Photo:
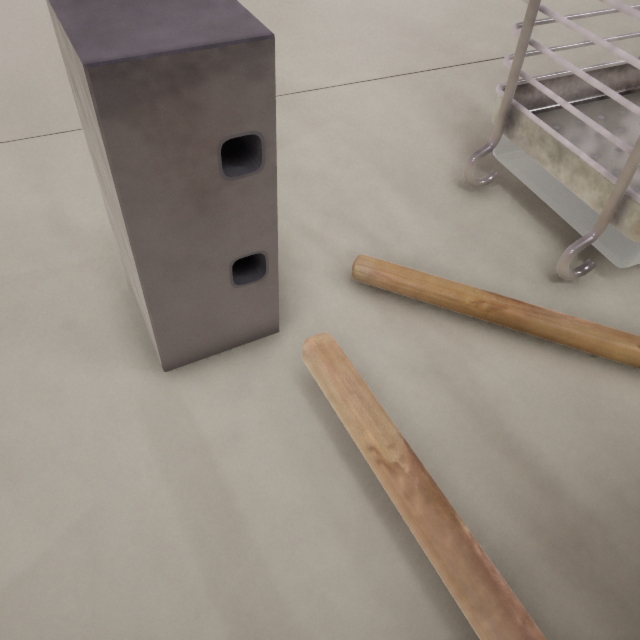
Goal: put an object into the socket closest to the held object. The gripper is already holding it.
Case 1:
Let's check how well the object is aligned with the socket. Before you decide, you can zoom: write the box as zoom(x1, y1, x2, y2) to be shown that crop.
zoom(170, 170, 490, 490)
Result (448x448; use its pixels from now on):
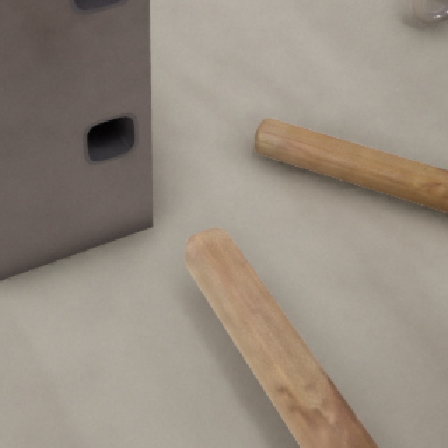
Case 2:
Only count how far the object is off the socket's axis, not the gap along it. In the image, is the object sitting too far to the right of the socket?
Yes
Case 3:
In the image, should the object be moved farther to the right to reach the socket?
No
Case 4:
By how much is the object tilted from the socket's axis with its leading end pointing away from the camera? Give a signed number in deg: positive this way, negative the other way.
-1
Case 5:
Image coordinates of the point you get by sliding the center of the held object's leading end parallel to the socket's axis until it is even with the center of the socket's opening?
[120, 118]
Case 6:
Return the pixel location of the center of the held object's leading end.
[201, 241]
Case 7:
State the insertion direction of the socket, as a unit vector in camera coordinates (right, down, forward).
[-0.46, -0.67, 0.58]
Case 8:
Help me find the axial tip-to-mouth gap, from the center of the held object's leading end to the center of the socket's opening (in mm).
32.0
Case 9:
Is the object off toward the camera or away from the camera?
toward the camera
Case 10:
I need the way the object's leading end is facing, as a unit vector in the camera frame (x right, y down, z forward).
[-0.47, -0.67, 0.57]
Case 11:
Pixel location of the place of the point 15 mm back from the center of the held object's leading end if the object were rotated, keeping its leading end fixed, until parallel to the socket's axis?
[248, 313]
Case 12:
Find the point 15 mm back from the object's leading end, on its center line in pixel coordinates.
[249, 313]
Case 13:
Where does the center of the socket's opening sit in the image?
[111, 139]
